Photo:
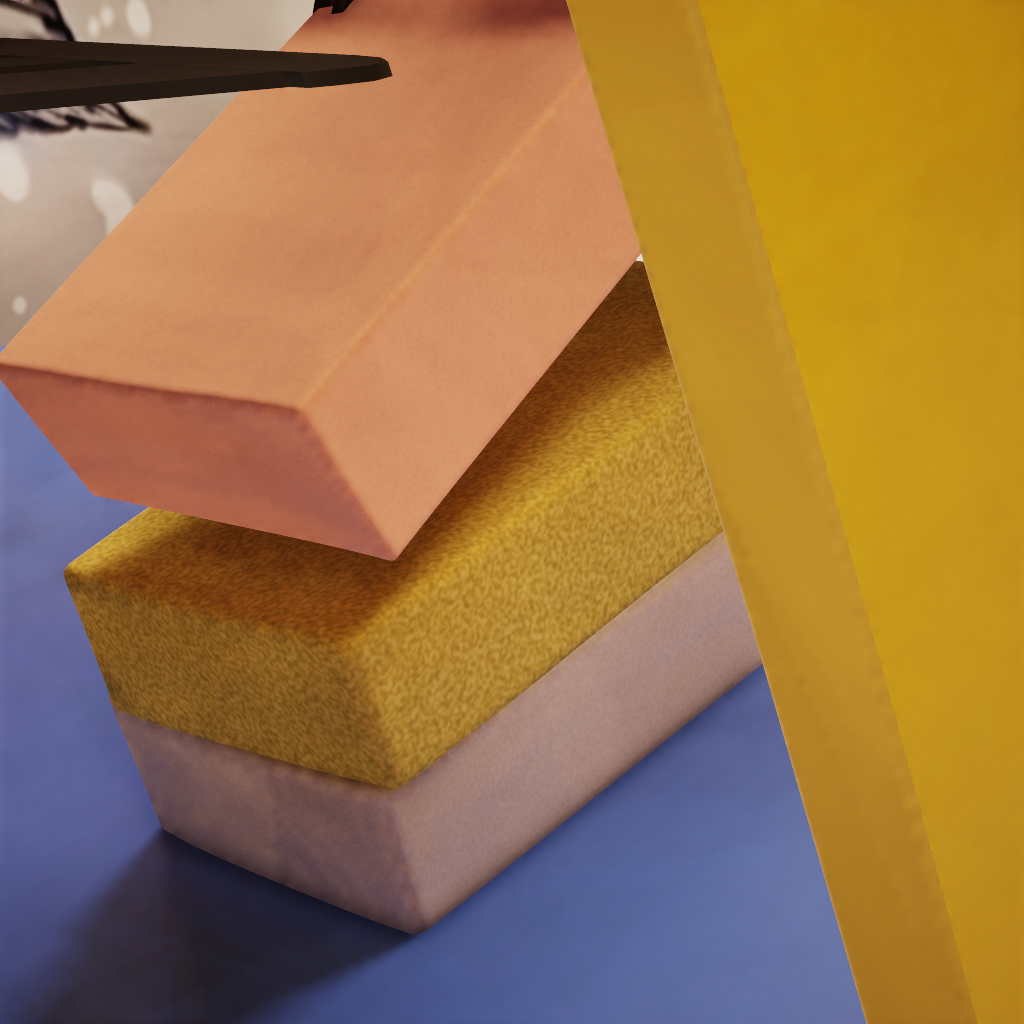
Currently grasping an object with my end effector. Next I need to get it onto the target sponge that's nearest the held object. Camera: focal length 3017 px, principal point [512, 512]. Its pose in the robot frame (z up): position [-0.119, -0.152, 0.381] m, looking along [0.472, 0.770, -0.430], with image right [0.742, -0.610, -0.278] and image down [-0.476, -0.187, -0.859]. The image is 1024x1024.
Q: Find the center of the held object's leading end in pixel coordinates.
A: [429, 301]
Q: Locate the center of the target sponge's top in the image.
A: [440, 417]
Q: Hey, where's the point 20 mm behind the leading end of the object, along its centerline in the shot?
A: [367, 200]
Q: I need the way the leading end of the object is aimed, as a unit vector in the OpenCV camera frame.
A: [0.44, 0.71, 0.56]
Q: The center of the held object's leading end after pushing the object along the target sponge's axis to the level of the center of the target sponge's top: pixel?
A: [468, 421]
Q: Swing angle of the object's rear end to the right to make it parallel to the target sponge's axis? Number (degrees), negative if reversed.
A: 12
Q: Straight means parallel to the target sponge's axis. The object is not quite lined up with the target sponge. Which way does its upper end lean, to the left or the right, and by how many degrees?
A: To the left, 12°
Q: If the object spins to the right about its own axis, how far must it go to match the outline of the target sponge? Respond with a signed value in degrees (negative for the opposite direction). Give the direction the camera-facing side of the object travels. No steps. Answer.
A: 0
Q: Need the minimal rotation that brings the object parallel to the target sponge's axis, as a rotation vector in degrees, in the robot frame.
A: [-2, 15, 0]
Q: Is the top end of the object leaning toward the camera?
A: Yes
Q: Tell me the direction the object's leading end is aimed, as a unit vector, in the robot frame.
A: [0.25, 0.03, -0.97]
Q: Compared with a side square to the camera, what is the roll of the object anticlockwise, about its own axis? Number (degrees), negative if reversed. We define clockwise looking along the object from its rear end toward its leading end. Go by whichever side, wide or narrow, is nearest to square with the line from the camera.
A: 33
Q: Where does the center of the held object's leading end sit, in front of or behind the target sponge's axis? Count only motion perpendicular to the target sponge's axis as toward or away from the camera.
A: in front
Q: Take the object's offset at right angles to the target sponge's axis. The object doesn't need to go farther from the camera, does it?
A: Yes, it does.
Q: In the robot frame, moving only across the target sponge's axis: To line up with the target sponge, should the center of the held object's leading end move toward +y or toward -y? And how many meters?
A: 0.0061 m +y
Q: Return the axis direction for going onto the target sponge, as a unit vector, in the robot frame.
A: [0.00, 0.00, -1.00]
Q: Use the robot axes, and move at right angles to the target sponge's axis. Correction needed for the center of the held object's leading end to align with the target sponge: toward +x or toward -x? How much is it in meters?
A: 0.0009 m -x
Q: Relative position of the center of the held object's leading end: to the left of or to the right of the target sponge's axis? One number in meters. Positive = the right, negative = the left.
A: 0.0039
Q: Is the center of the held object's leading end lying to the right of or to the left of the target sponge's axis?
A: right
